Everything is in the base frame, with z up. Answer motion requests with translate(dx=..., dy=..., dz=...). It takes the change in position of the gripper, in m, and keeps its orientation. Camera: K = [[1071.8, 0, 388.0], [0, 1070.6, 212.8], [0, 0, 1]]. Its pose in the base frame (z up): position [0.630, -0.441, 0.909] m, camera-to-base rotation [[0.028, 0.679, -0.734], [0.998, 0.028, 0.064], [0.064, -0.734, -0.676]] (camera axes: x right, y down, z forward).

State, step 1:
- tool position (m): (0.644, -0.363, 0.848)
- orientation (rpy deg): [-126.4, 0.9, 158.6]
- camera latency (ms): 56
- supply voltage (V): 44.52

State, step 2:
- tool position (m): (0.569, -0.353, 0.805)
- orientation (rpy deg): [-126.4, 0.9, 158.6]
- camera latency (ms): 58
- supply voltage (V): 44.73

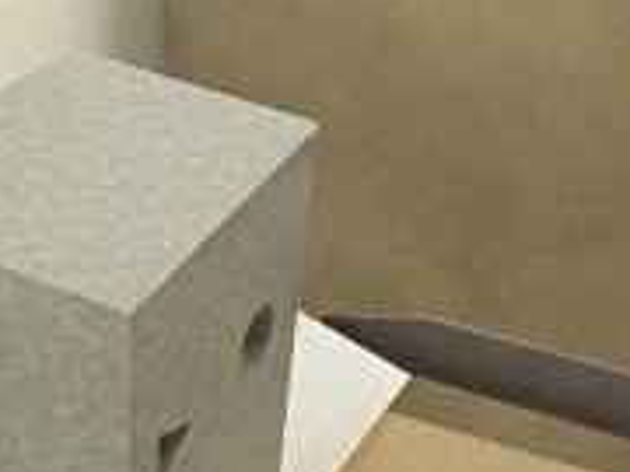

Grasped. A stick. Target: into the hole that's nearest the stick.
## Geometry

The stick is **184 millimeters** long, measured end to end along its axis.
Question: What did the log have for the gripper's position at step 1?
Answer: (0.644, -0.363, 0.848)
